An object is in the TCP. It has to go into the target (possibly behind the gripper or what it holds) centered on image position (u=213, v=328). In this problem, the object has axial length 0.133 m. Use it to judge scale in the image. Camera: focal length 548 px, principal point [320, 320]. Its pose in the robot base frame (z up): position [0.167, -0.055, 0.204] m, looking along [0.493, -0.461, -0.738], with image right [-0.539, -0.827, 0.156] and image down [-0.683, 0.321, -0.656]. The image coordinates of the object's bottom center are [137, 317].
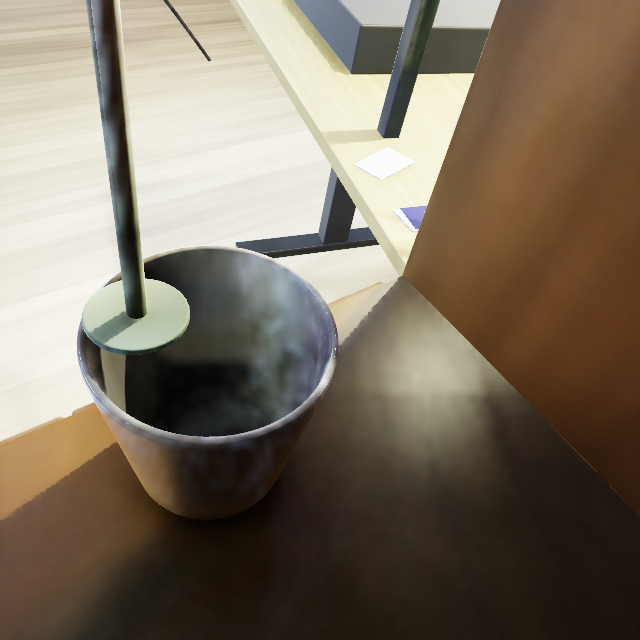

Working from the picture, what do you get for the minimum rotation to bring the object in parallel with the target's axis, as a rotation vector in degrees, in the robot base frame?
[-2, -3, 0]
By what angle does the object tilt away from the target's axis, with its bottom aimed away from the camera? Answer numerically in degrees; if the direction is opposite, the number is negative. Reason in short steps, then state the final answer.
Bottom at [137, 317]
50 mm back along its center line: [116, 133]
If it were straight, that would be at [113, 140]
The difference has a component of 7.9 px away from the camera
At about 2.89 px/mm, that's 7.9 / 2.89 = 2.7 mm
Its top leans asin(2.7 / 50) = 3° that way, so its bottom points towards the camera
Final answer: -3
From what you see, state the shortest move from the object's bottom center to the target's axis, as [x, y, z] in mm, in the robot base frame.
[-9.1, -16.7, 0.0]
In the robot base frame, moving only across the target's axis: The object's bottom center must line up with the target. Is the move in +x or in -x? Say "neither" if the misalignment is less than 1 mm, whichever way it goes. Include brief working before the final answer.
Move right ≈ 18.9 mm, along [-0.36, -0.93, 0.00]
Move away from the camera ≈ -2.5 mm, along [0.93, -0.36, 0.00]
x: 18.9 × -0.36 + -2.5 × 0.93 = -9.1 mm
Final answer: -x
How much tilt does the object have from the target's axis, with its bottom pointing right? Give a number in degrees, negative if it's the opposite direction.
0
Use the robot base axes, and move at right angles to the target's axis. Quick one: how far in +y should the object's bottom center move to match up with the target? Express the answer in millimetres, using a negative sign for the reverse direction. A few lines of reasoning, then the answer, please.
Move right ≈ 18.9 mm, along [-0.36, -0.93, 0.00]
Move away from the camera ≈ -2.5 mm, along [0.93, -0.36, 0.00]
y: 18.9 × -0.93 + -2.5 × -0.36 = -16.7 mm
Final answer: -16.7
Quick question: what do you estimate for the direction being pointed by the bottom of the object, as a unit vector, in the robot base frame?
[-0.05, 0.03, -1.00]
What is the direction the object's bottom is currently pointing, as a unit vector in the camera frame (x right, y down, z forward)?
[-0.15, 0.70, 0.70]
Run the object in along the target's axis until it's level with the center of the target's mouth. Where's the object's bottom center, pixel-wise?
[138, 325]
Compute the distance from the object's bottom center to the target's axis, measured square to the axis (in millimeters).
19.0 mm
